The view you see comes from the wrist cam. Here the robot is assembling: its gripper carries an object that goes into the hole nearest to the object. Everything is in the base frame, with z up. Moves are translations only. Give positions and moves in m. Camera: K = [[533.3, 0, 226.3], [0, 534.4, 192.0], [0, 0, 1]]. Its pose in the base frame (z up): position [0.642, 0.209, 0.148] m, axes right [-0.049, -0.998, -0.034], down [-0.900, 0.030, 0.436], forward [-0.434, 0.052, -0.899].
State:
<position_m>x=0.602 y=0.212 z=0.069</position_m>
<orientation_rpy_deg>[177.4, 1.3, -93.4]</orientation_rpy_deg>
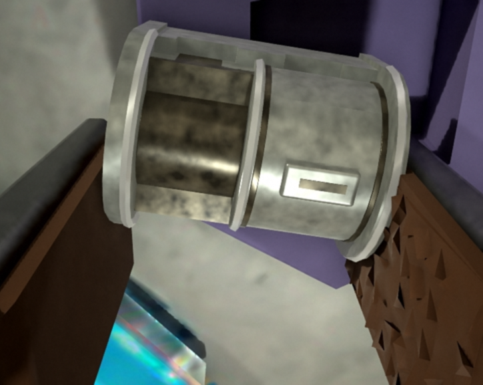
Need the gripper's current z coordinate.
0.069 m

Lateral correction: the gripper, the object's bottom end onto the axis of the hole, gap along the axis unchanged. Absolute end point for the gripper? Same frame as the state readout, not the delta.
x=0.606 y=0.193 z=0.069
